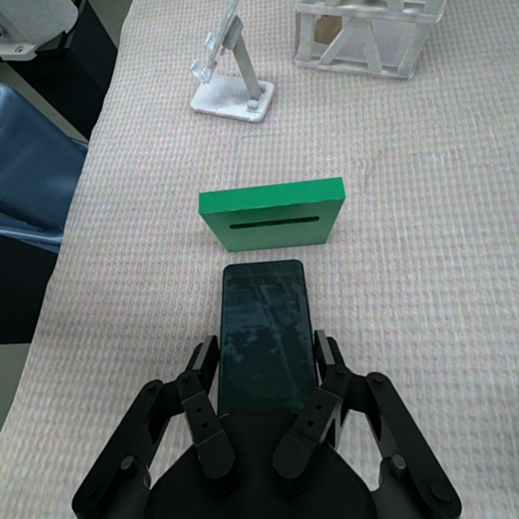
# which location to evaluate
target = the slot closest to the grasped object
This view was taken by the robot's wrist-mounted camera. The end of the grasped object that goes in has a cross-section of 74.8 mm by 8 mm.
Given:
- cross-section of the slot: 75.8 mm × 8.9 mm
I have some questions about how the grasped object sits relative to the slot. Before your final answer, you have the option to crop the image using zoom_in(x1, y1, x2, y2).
zoom_in(90, 150, 390, 450)
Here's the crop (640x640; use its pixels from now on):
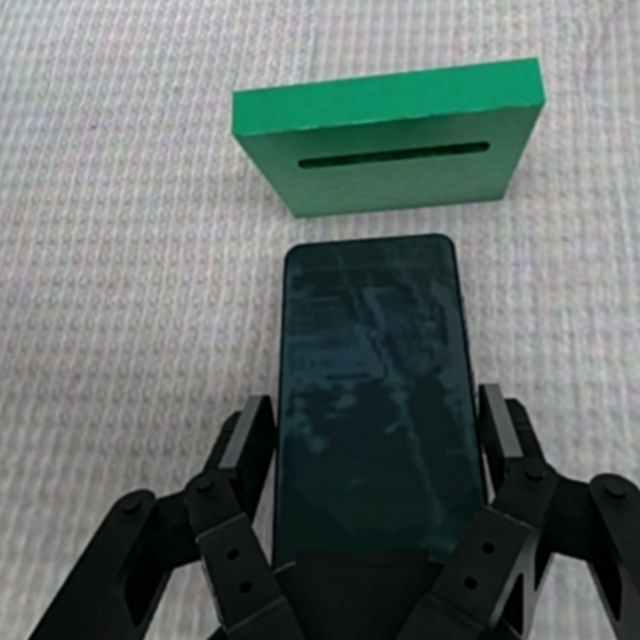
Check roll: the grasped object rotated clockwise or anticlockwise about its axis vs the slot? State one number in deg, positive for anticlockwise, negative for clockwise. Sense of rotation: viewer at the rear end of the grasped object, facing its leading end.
-1
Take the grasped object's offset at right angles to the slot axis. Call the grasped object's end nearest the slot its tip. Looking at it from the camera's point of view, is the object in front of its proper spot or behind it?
behind
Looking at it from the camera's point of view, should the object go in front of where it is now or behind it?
front
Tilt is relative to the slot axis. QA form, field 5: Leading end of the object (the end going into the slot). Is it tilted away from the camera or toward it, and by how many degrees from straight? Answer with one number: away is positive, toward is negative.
10°
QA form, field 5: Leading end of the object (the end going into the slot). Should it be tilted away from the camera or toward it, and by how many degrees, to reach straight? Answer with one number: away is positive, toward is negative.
-10°
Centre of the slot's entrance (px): [392, 155]
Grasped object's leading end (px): [368, 239]
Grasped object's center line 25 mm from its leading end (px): [370, 293]
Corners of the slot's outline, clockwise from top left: [295, 160], [490, 140], [487, 151], [301, 169]
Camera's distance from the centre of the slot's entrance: 20.1 cm
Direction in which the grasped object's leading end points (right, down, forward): [-0.03, -0.89, 0.46]
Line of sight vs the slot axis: 64°
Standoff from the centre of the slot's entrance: 24.7 mm
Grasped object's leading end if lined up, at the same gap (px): [396, 214]
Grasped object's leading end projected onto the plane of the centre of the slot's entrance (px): [365, 187]
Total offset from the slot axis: 33.0 mm
